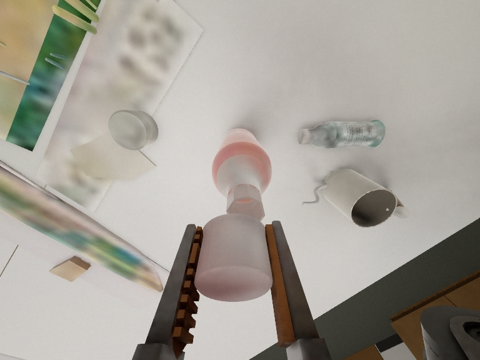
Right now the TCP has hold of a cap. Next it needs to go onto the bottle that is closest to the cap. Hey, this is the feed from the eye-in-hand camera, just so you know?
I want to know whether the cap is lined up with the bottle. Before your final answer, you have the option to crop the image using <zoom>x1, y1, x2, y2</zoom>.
<zoom>150, 160, 310, 320</zoom>
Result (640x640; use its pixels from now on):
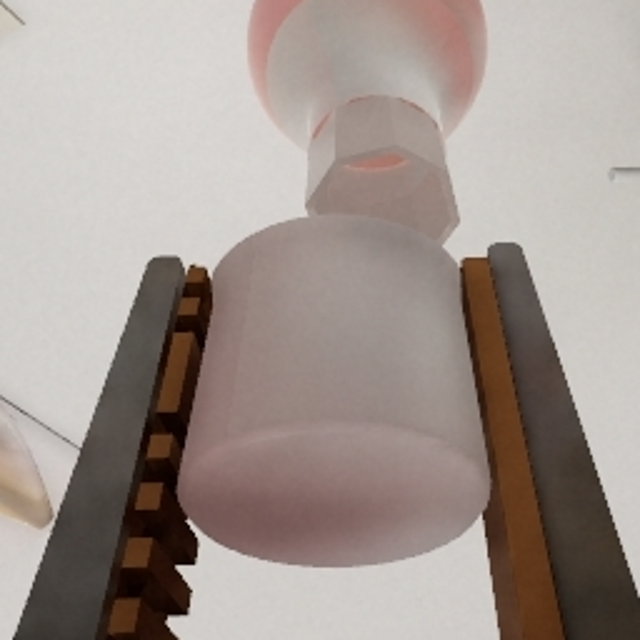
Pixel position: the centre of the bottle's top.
(383, 213)
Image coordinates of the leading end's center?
(338, 304)
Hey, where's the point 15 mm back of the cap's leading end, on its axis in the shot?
(336, 429)
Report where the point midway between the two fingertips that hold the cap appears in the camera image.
(337, 293)
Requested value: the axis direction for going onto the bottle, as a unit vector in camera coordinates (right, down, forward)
[-0.03, -0.38, 0.92]
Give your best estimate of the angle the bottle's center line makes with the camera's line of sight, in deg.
34.5
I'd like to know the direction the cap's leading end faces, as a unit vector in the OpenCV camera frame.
[-0.01, -0.57, 0.82]
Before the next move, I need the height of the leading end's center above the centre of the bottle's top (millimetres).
22
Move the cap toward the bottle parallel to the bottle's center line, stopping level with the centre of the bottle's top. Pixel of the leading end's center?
(338, 202)
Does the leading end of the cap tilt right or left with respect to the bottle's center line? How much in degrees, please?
1.4° right
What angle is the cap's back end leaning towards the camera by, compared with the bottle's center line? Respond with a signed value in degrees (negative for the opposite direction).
-12.2
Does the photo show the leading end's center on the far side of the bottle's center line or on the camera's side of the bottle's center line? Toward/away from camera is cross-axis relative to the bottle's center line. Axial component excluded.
Camera's side
